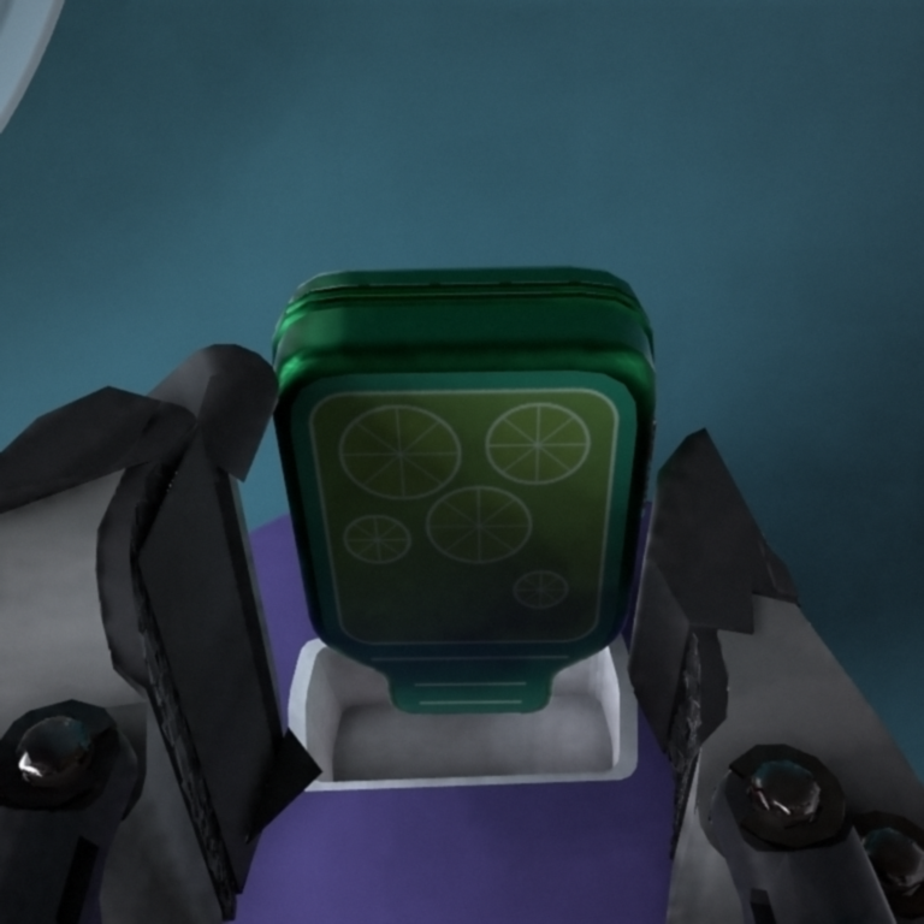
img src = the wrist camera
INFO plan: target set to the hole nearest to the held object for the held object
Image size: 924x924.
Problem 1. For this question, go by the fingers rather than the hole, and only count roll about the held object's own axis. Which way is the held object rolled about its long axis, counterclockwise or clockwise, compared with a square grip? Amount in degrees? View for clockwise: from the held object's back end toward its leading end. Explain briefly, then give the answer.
Across its leading end, its midline runs from x=394, y=673 to x=547, y=671
Square in the fingers, that would run from x=394, y=673 to x=547, y=671
So it's rolled about 0°
Answer: 0°
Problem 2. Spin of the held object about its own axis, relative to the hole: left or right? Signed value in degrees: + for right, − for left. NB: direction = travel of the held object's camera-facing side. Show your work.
Across its leading end, its midline runs from x=394, y=673 to x=547, y=671
Matched to the hole, that would run from x=394, y=673 to x=547, y=671
So it's rolled about 0°
Answer: 0
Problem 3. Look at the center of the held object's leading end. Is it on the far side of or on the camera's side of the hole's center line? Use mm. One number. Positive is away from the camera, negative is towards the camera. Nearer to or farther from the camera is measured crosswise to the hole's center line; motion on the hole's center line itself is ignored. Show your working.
Leading end at x=470, y=672, hole at x=461, y=705
Gap along the axis ≈ 2.2 mm
Pushed straight in, it lands at x=471, y=678
Its miss has a component of 24.4 px away from the camera
Scale that way ≈ 6.39 px/mm
Offset = 24.4 / 6.39 = 3.8 mm
Answer: 3.8
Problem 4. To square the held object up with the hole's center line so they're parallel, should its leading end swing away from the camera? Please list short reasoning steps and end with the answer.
Leading end at x=470, y=672
50 mm back along its center line: x=464, y=406
If it were straight, that would be at x=440, y=480
The difference has a component of 75.1 px away from the camera
At about 7.19 px/mm, that's 75.1 / 7.19 = 10.4 mm
Its back end leans asin(10.4 / 50) = 12° that way, so its leading end points towards the camera
Answer: yes
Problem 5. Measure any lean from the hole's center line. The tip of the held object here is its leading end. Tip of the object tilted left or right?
Left
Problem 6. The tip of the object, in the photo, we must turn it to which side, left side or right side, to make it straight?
right
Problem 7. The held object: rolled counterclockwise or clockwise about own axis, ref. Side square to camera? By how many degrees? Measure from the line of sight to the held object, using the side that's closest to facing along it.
clockwise, 1°
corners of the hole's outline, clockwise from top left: x=310, y=645, x=613, y=632, x=627, y=771, x=300, y=783
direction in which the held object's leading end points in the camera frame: [0.02, 0.74, 0.67]
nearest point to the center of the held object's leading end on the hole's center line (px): x=460, y=699
